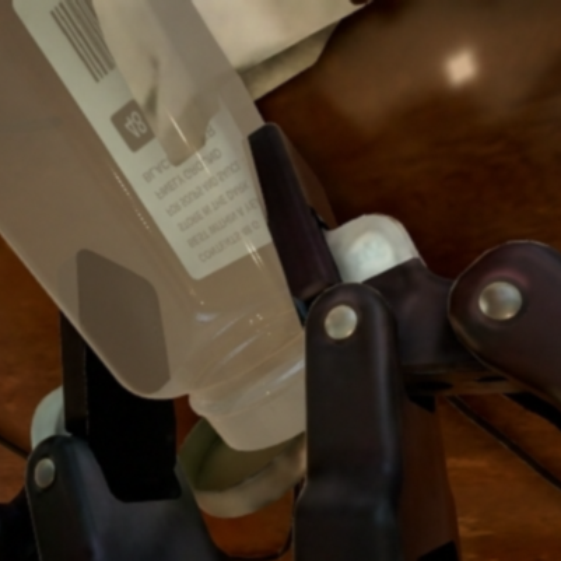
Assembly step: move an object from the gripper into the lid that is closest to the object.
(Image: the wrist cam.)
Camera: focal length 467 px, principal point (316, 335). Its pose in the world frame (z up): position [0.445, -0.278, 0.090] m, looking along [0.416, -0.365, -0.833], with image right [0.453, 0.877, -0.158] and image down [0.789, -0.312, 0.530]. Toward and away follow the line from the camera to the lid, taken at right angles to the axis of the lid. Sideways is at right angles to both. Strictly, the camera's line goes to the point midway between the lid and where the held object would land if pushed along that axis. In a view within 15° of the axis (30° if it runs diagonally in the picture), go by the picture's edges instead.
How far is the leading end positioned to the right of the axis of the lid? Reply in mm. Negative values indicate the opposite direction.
14.5

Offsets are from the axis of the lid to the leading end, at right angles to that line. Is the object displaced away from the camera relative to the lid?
No

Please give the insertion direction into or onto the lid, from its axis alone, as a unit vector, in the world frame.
[1.00, 0.00, -0.01]

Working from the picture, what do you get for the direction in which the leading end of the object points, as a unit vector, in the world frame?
[1.00, 0.04, 0.07]

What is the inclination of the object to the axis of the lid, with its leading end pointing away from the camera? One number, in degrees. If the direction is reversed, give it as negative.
-5

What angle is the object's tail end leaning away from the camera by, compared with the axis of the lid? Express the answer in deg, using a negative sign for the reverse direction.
5

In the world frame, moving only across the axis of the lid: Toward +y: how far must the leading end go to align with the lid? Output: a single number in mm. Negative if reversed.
-24.5

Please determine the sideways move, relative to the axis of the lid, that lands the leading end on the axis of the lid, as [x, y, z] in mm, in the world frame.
[-0.1, -24.5, -9.5]
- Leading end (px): (290, 394)
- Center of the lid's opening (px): (243, 427)
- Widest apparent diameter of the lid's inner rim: 157 px
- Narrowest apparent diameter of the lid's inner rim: 75 px
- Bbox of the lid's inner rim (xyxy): [178, 377, 310, 488]
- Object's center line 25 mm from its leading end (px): (233, 305)
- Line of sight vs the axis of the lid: 61 deg
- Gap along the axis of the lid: 12.2 mm
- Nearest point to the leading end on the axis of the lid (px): (220, 395)
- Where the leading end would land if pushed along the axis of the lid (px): (314, 430)
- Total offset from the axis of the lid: 26.2 mm
